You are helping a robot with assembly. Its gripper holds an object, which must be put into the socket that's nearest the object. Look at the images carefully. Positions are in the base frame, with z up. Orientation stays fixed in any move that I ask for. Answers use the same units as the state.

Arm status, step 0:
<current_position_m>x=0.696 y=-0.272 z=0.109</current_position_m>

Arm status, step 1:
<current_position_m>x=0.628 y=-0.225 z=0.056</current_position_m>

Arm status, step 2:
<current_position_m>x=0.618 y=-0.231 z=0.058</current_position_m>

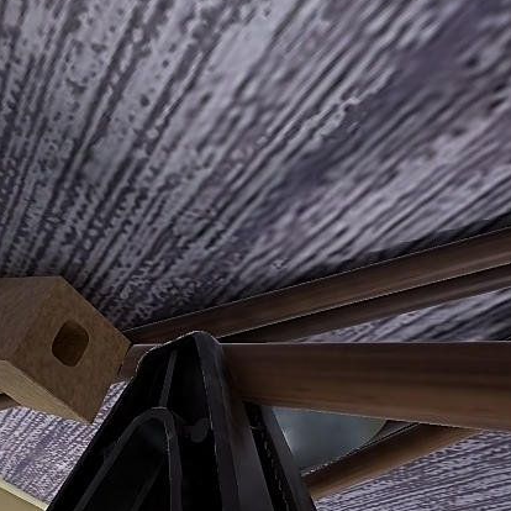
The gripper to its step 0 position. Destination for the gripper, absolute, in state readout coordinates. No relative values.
x=0.696 y=-0.272 z=0.109
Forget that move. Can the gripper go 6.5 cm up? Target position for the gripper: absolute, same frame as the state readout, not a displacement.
x=0.618 y=-0.231 z=0.123
